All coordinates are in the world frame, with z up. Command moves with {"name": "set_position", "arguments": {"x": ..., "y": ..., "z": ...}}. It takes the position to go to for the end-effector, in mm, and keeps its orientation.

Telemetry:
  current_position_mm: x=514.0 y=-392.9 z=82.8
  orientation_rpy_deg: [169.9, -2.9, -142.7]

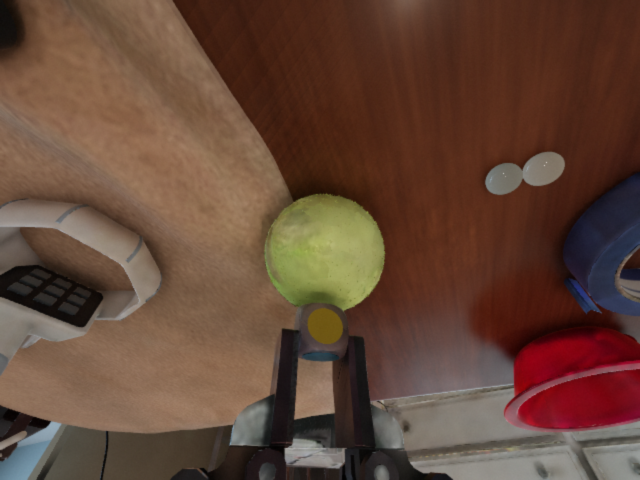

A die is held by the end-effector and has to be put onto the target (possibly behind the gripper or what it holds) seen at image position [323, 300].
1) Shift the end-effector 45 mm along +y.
{"name": "set_position", "arguments": {"x": 514.0, "y": -347.9, "z": 82.8}}
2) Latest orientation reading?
[169.9, -2.9, -142.7]
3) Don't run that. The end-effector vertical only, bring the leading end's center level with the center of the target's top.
{"name": "set_position", "arguments": {"x": 514.0, "y": -392.9, "z": 75.3}}
